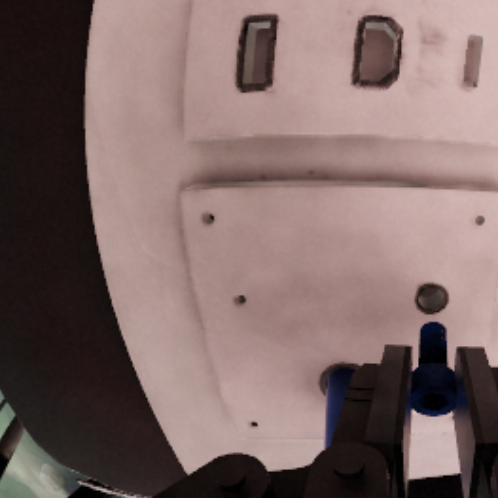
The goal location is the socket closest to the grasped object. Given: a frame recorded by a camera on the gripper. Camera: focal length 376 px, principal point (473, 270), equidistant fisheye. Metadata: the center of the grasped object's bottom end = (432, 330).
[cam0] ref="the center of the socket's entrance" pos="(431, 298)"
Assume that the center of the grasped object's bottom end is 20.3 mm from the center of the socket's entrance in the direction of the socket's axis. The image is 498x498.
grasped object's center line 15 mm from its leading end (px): (433, 365)
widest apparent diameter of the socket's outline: 25 px
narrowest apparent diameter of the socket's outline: 22 px
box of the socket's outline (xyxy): [419, 287, 443, 309]
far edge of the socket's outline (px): (434, 309)
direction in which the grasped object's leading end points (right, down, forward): [-0.09, -0.51, 0.85]
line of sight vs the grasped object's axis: 40.1°
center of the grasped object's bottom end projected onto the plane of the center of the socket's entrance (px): (422, 299)
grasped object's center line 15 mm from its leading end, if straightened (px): (442, 360)

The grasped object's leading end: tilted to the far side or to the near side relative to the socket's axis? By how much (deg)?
3.8° to the near side

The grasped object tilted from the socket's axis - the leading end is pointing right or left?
right

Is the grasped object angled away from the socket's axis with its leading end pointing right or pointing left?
right
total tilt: 12.3°
